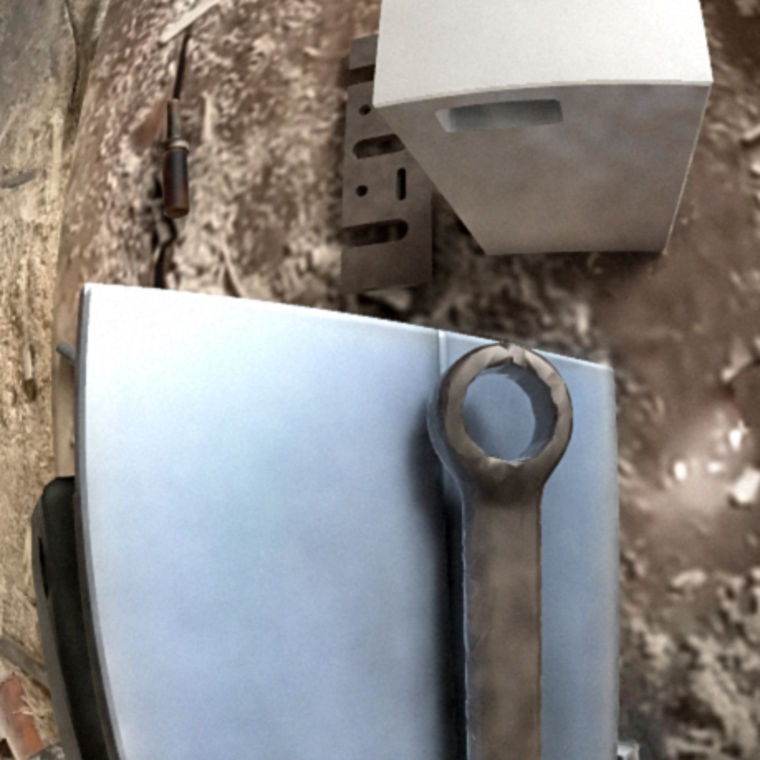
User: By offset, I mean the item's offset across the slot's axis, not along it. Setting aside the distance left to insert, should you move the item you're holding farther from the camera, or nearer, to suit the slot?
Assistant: Farther

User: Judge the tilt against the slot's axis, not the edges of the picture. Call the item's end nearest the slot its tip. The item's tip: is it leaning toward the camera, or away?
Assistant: away

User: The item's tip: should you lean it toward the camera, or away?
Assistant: toward
